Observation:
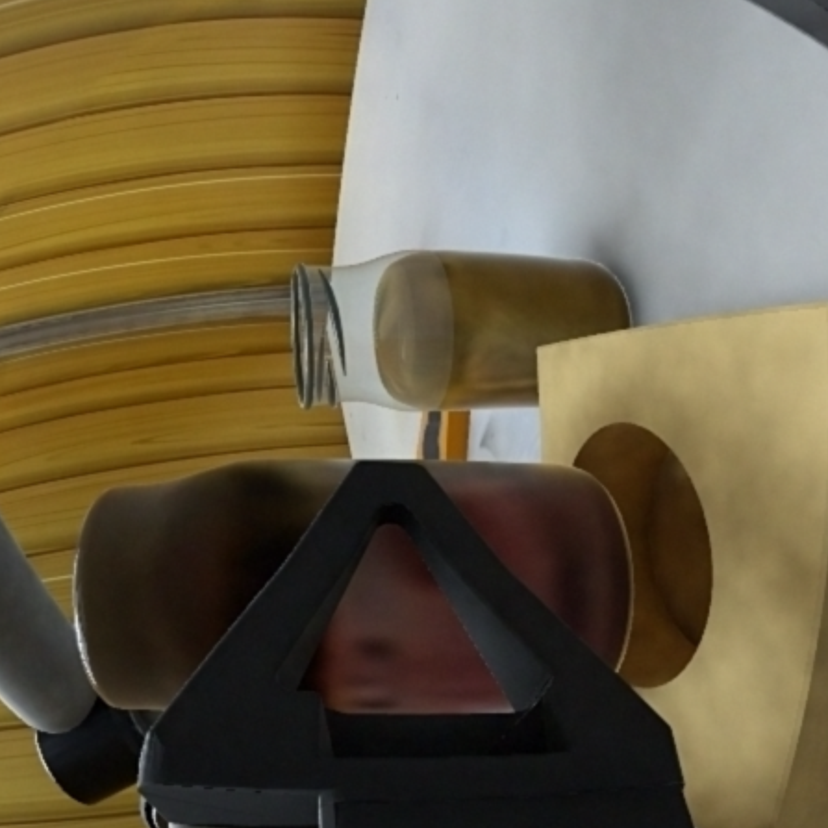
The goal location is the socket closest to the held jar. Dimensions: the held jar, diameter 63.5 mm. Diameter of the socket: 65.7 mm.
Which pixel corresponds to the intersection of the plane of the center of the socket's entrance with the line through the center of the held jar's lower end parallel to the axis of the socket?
x=600, y=584
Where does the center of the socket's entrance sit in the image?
x=623, y=556
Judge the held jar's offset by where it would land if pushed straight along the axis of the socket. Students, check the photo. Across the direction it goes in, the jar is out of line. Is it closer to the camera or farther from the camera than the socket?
Farther
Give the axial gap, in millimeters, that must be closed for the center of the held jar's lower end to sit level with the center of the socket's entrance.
5 mm
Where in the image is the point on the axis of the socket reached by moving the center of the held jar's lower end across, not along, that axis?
x=605, y=559
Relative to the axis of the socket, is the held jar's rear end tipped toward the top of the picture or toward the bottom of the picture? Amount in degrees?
7 degrees up
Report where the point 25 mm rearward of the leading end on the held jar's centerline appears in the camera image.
x=492, y=588
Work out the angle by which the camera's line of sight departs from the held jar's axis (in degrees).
64
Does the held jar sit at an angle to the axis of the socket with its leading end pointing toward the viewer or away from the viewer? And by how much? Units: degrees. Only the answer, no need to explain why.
3 degrees toward
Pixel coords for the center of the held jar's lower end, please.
x=583, y=587
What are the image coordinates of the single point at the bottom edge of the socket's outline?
x=640, y=687
